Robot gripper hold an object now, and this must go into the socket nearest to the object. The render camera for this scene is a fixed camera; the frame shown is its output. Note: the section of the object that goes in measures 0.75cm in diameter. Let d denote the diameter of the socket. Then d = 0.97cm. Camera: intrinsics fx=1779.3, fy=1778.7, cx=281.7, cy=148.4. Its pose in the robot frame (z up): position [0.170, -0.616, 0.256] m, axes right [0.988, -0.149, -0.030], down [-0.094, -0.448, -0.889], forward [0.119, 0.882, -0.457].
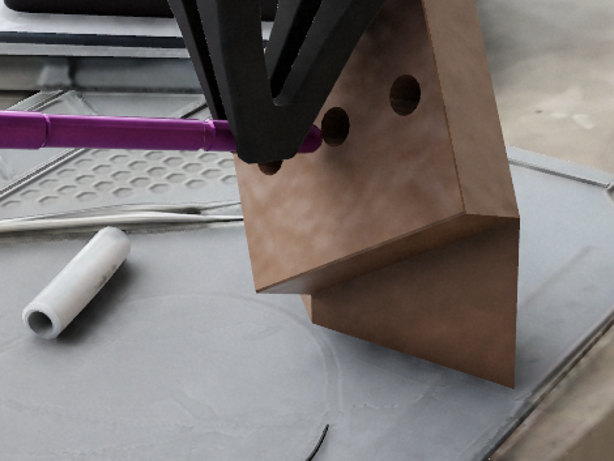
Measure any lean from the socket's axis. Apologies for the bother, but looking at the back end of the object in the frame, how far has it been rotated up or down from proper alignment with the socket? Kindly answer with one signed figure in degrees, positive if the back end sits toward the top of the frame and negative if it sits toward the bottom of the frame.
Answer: -3.9°

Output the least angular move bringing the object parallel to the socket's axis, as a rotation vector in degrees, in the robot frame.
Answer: [-1, 7, 7]

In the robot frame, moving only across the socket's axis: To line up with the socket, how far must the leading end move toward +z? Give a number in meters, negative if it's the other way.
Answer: 0.0036

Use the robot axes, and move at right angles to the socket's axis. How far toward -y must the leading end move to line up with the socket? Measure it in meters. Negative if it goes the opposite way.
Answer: 0.0010

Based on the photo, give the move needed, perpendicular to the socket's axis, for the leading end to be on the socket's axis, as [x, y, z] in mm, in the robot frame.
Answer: [2.5, -1.0, 3.6]

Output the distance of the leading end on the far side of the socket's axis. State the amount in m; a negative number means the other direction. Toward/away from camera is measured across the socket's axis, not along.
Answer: 0.0030

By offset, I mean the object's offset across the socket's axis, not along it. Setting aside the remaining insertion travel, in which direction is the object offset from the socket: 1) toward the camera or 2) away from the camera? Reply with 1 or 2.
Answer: 2

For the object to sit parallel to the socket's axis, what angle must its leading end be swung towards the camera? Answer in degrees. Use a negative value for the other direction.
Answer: -8.8

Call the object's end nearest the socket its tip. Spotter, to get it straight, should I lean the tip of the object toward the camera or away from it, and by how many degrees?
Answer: Away from the camera, 8.8°

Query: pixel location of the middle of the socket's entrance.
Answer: (335, 126)

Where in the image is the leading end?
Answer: (316, 138)

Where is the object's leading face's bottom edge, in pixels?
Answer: (315, 153)

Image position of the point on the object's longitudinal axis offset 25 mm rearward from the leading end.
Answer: (230, 135)

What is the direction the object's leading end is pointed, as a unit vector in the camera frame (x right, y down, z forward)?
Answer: [0.82, 0.02, 0.57]

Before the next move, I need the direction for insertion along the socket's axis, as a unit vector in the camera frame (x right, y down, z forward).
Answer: [0.72, 0.08, 0.69]

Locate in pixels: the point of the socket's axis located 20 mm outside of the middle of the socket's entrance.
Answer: (275, 119)

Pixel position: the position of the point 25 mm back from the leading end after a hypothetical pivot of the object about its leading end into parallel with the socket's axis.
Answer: (240, 129)

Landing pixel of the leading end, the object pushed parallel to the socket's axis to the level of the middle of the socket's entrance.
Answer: (324, 139)
